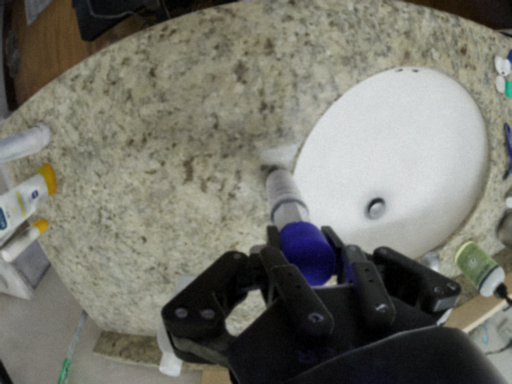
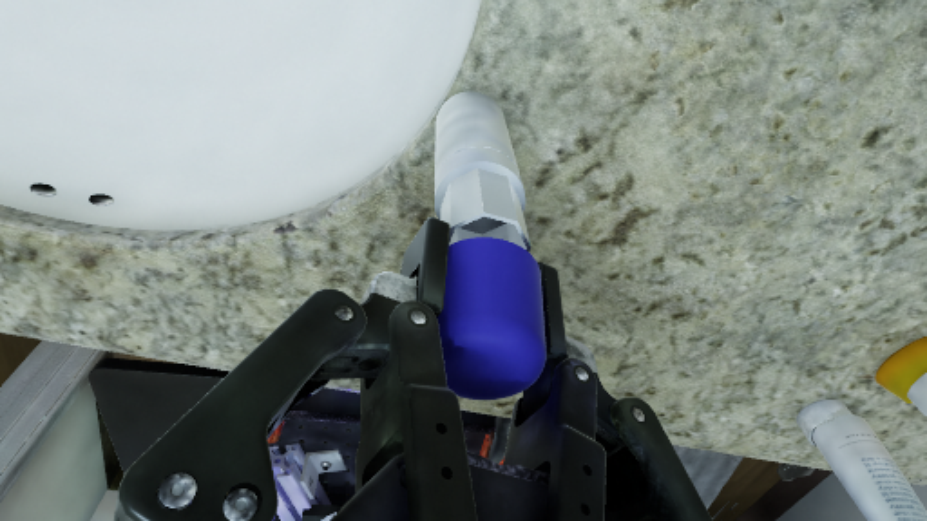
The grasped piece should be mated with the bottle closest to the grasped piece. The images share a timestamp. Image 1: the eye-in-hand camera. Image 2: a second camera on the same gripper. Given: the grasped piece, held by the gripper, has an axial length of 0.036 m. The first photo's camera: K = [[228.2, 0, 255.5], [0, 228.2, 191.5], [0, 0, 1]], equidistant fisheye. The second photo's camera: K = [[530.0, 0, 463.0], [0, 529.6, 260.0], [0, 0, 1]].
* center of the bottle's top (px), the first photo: (296,237)
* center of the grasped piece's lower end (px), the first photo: (299,245)
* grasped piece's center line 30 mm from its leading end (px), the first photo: (308,266)
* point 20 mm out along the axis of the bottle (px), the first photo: (300,253)
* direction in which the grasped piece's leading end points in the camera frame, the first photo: [0.01, -0.22, 0.98]
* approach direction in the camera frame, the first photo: [-0.02, -0.39, 0.92]
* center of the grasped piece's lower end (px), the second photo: (483,278)
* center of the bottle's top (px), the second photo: (486,251)
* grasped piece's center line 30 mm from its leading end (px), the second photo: (482,357)
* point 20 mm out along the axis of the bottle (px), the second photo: (490,288)
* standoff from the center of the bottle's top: 13 mm
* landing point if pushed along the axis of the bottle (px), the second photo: (481,256)
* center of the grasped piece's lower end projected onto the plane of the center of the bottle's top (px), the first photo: (296,235)

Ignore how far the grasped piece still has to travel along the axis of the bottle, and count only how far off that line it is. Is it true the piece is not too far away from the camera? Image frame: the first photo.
Yes

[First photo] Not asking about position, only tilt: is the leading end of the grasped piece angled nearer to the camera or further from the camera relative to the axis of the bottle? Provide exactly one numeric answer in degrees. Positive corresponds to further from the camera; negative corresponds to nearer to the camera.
11
